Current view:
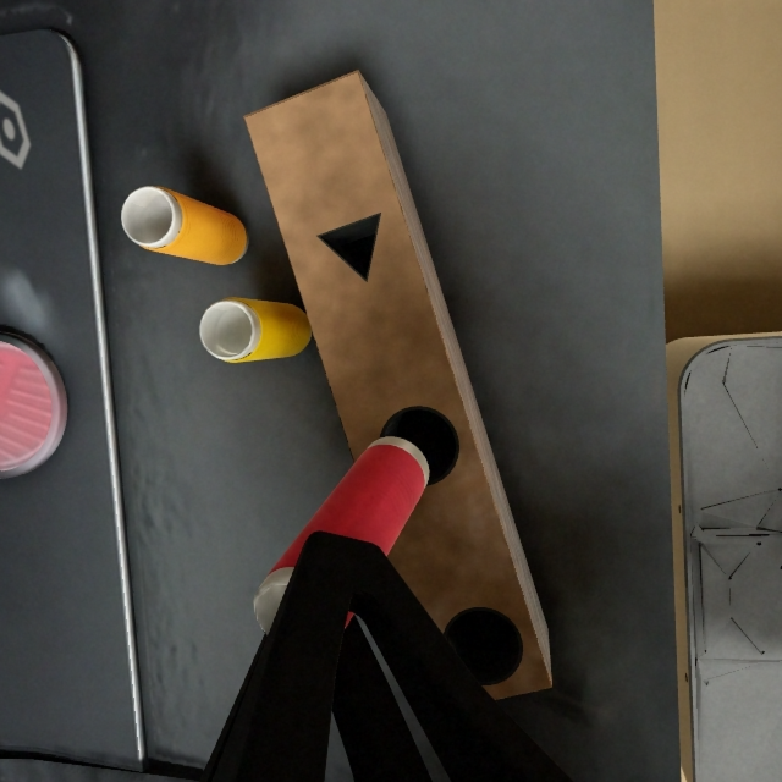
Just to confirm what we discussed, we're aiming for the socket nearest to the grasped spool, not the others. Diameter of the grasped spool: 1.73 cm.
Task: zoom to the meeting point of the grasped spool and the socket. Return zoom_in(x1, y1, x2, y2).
zoom_in(320, 370, 520, 570)
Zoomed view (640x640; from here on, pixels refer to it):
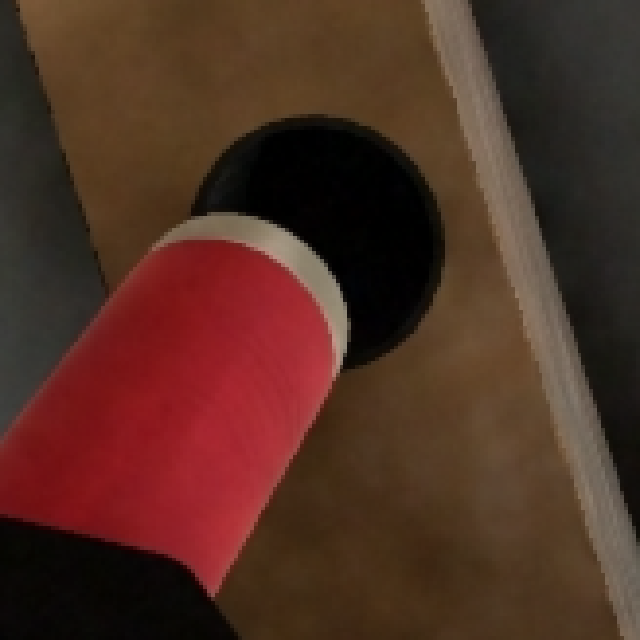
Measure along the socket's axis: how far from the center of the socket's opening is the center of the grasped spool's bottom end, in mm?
Unclear from nearly end-on: roughly 19 to 42 mm. A look from the side would help.
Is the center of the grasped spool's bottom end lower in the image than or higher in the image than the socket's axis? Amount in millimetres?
0.3 mm higher
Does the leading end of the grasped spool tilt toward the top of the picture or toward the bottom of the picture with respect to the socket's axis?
Up
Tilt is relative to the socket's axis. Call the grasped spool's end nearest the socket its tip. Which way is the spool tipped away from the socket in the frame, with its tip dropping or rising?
rising
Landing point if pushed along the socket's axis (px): (309, 241)
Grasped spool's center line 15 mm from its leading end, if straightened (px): (208, 348)
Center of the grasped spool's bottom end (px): (244, 310)
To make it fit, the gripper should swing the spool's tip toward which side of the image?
Left
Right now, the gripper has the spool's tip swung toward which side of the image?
Right
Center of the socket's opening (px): (315, 244)
